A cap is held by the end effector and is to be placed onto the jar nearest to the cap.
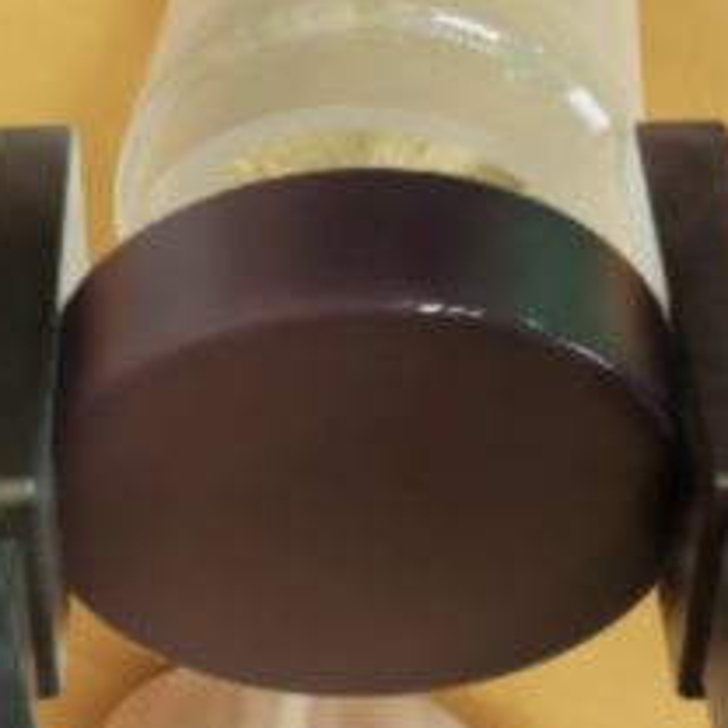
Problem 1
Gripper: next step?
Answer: Tilt the cap's tail end 6.9° left and 10.4° closer to the camera, pivoting on its leading end. Then slide it straight on.

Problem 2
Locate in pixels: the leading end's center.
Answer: (358, 384)

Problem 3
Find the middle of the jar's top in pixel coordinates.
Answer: (367, 325)

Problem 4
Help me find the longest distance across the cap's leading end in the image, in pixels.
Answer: 626 px

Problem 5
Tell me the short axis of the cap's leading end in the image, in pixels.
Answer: 400 px

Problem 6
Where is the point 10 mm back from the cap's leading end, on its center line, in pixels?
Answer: (362, 501)

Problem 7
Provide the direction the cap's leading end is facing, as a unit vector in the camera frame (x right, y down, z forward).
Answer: [0.00, -0.69, 0.72]

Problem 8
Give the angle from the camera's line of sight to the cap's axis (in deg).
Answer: 50.9°

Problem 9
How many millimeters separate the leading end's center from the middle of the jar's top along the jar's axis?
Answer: 6.9 mm

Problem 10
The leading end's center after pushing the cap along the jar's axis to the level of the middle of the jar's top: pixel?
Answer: (365, 324)

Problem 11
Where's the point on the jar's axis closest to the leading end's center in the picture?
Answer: (360, 386)
